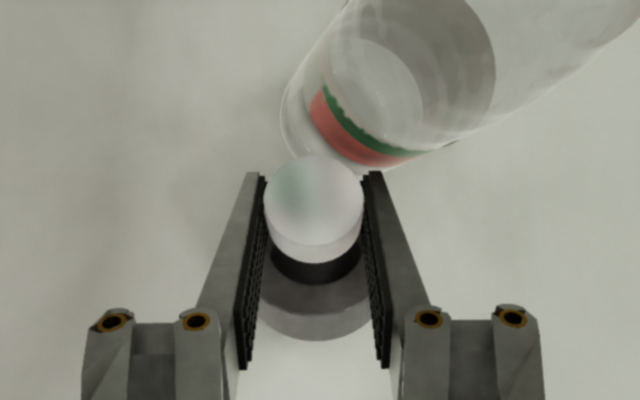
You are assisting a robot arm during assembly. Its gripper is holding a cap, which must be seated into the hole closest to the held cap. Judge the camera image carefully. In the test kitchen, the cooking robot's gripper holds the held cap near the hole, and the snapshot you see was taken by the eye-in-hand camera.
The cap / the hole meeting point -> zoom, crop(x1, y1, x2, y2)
crop(190, 100, 390, 300)
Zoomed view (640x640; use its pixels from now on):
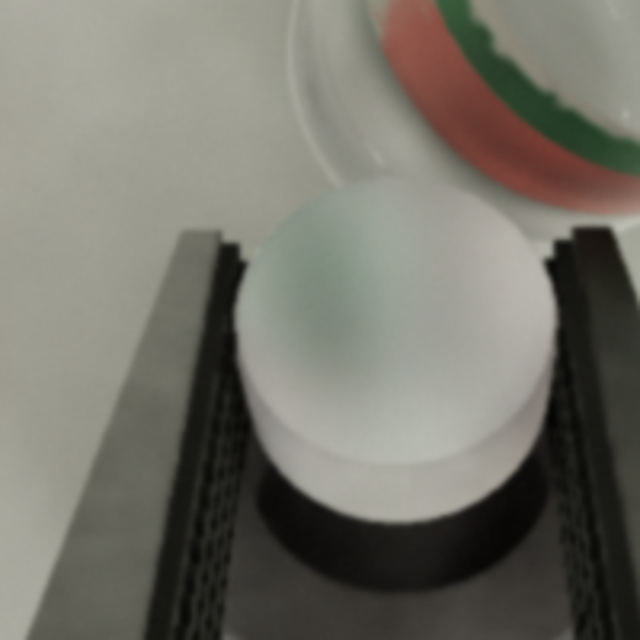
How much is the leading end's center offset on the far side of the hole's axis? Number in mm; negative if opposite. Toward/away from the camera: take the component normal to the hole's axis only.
-1.9
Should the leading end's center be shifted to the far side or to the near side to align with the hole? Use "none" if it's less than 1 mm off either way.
far side
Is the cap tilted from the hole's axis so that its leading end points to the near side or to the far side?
far side
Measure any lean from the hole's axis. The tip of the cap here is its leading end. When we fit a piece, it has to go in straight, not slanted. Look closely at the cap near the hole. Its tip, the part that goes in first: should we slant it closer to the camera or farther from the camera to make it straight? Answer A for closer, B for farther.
A
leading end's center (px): x=398, y=385
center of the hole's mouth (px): x=401, y=456
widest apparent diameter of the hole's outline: 306 px
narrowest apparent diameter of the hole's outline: 259 px
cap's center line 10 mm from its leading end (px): x=396, y=348
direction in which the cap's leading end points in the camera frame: [0.00, 0.42, 0.91]
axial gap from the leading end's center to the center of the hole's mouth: 17.9 mm
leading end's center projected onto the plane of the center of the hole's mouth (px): x=401, y=470
